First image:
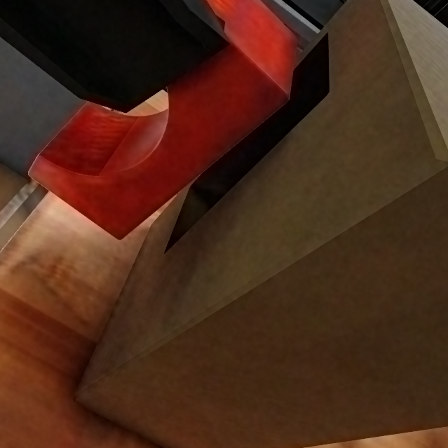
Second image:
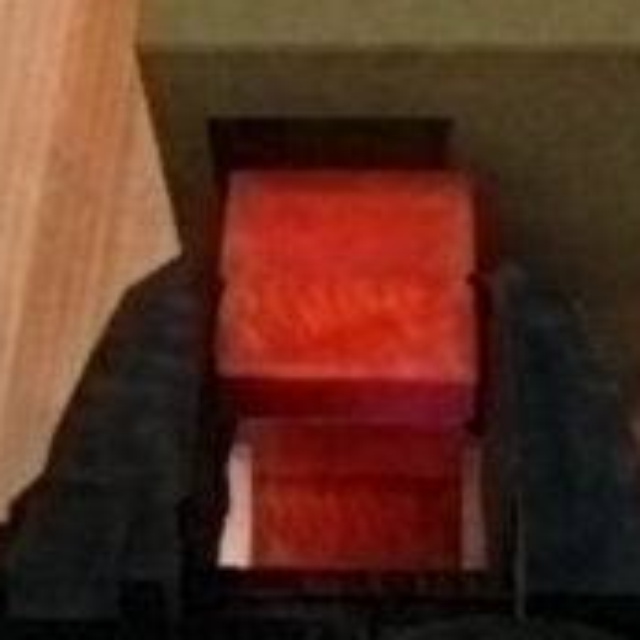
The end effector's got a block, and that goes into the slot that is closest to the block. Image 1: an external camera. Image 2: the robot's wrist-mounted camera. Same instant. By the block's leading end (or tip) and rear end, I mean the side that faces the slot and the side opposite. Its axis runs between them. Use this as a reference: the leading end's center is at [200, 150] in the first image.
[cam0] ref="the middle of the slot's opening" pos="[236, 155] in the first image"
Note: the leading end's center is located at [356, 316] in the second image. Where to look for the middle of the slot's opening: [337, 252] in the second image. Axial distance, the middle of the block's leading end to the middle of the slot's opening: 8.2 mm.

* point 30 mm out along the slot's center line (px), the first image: [134, 87]
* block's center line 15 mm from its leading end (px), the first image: [153, 111]
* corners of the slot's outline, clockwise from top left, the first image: [328, 31], [329, 92], [163, 254], [189, 186]
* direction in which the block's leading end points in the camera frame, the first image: [0.77, 0.60, 0.23]
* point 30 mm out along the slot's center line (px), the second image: [331, 458]
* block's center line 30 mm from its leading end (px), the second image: [350, 517]
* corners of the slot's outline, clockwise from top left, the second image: [204, 117], [455, 117], [440, 356], [246, 354]
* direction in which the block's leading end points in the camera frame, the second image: [0.04, -0.79, 0.62]
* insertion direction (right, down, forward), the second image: [0.03, -0.86, 0.51]
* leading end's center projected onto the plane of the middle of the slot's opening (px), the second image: [358, 263]
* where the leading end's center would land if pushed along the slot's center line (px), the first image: [228, 168]

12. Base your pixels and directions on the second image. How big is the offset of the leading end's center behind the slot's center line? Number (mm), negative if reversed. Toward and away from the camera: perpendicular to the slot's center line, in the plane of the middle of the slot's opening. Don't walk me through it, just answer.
2.8

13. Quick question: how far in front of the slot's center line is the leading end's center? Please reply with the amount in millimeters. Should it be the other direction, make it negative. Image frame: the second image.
-2.8

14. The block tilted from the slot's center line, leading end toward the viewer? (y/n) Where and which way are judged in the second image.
no

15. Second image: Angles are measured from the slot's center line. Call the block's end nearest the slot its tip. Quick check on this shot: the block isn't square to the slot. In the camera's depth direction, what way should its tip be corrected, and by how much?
Toward the camera, 7°
